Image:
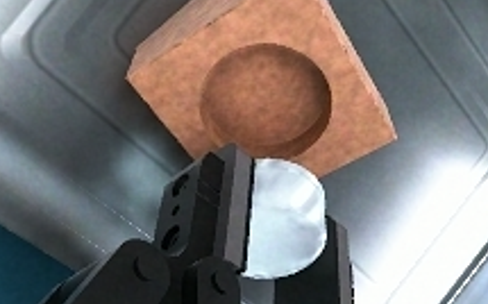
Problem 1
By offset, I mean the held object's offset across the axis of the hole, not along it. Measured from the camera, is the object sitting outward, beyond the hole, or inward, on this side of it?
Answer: Outward

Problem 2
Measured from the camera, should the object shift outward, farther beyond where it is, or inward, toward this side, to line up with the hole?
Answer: Inward

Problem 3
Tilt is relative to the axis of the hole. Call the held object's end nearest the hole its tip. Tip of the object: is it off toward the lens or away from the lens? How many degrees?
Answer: Toward the lens, 9°
